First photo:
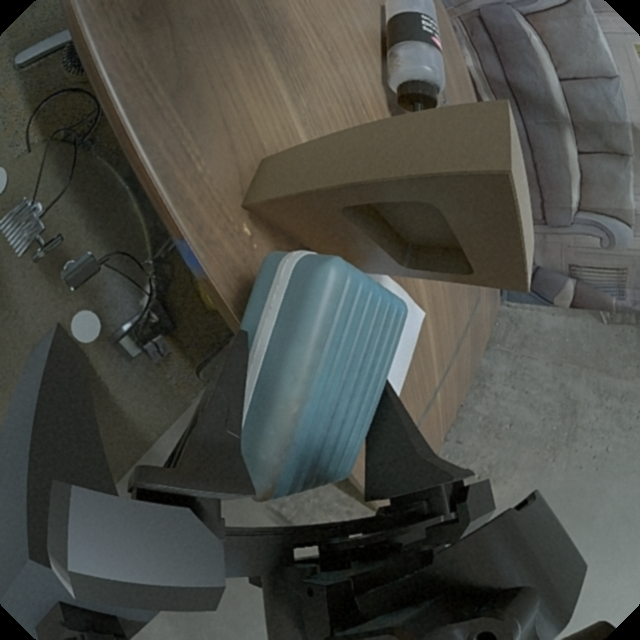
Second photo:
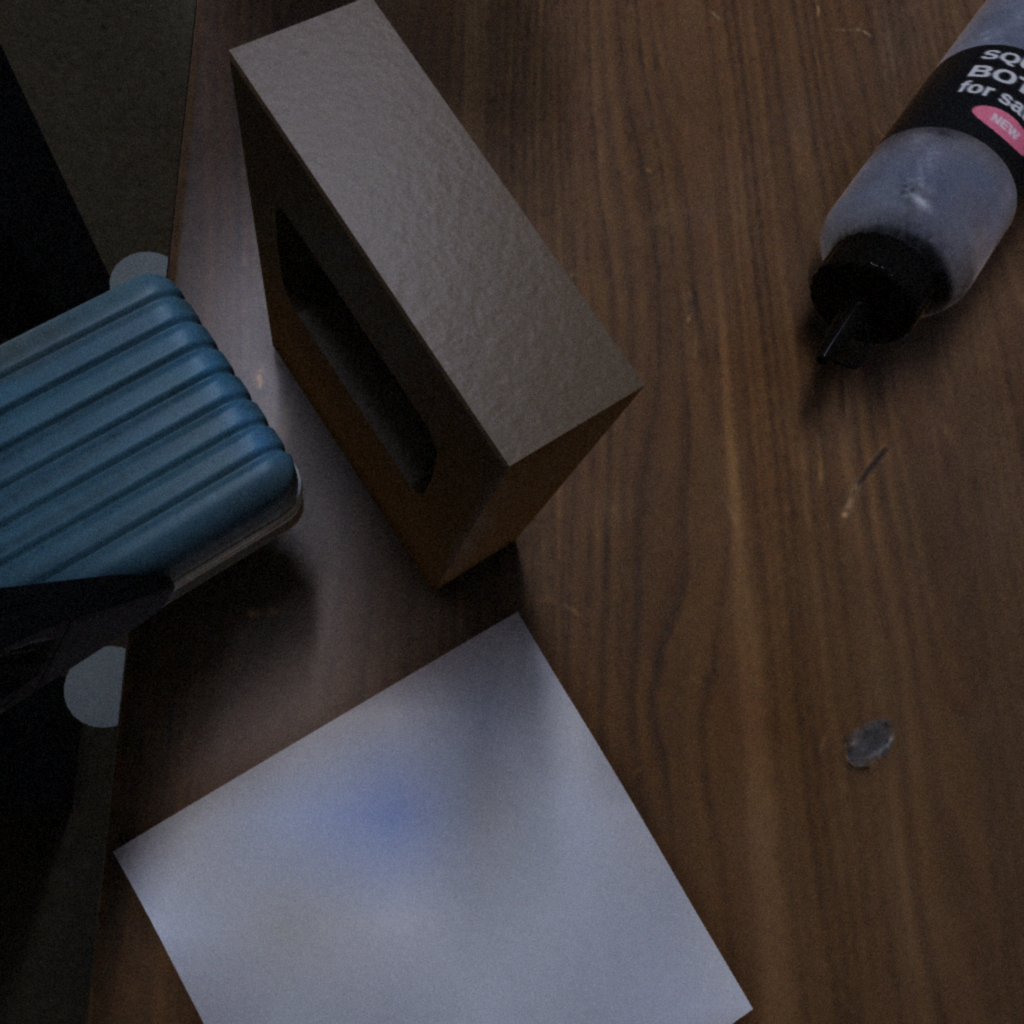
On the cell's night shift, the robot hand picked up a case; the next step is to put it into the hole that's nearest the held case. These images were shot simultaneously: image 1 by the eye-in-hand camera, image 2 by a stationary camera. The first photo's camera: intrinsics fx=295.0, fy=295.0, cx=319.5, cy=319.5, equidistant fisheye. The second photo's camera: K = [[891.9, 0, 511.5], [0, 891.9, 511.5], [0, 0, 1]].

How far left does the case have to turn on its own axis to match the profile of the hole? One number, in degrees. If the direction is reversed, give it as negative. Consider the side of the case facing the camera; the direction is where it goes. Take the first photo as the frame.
+1

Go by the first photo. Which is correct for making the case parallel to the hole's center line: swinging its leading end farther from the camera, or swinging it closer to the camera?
farther

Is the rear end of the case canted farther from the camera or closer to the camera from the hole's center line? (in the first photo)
farther

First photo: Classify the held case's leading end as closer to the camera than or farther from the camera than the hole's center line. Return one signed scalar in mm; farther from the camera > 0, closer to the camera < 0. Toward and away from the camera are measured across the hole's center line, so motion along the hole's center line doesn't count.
+2

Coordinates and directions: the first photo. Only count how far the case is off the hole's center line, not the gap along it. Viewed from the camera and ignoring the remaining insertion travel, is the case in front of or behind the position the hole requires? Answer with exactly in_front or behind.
behind

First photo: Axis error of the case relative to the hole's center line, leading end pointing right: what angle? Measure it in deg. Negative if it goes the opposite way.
+1

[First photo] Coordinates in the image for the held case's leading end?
(345, 273)

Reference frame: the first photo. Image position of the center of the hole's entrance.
(415, 243)

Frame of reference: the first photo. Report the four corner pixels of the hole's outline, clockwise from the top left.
(333, 206), (433, 199), (476, 276), (403, 269)

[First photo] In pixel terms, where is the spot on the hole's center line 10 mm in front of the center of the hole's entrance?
(410, 261)

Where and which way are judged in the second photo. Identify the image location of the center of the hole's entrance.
(353, 360)

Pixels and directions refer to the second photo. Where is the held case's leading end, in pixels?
(247, 393)

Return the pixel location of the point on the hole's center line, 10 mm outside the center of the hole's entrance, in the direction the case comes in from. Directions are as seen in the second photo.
(320, 377)

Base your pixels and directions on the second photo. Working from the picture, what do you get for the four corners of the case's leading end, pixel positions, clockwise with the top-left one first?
(175, 274), (302, 464), (310, 499), (200, 333)

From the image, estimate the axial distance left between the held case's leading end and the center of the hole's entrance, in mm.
25

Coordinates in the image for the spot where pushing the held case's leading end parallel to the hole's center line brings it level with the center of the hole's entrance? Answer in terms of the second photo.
(323, 354)

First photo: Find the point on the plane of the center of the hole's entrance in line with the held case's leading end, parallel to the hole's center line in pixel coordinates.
(358, 229)

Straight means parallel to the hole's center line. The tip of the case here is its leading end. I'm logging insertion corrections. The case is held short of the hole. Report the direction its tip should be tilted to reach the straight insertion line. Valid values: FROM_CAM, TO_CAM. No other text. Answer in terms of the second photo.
FROM_CAM

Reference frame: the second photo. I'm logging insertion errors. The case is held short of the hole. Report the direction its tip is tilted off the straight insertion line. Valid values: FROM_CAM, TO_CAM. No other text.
TO_CAM
